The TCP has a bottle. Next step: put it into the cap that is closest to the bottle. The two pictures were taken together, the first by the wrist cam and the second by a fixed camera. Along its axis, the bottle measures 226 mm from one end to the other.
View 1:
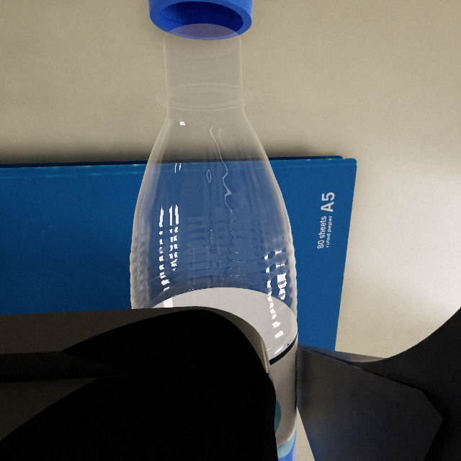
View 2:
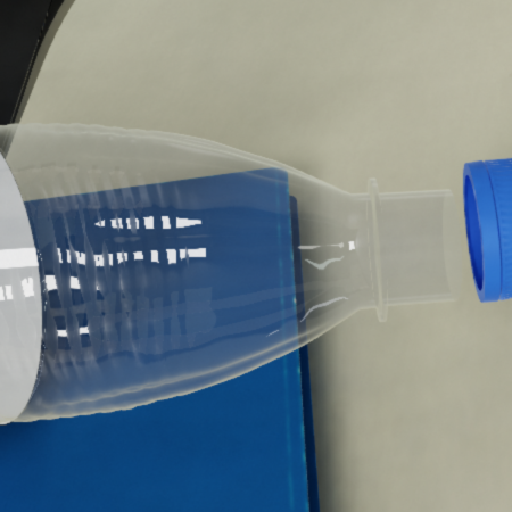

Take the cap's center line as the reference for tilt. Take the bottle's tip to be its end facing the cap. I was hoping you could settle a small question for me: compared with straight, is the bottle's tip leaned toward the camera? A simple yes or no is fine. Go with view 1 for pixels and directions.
No

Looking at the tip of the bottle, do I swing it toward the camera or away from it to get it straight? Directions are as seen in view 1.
Toward

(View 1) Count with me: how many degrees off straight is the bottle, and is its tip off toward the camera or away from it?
5 degrees, away from the camera.

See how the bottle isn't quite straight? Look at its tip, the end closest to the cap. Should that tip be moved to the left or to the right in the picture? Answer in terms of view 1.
Right

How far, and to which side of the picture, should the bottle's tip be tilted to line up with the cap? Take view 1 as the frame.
3° to the right

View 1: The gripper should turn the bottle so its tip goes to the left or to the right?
So the tip goes to the right.

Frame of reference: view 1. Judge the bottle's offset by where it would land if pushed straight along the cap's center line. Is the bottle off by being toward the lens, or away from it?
Away from the lens, 2.1 mm.

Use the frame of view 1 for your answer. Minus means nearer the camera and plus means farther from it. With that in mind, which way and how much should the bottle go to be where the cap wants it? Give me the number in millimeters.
-2.1 mm
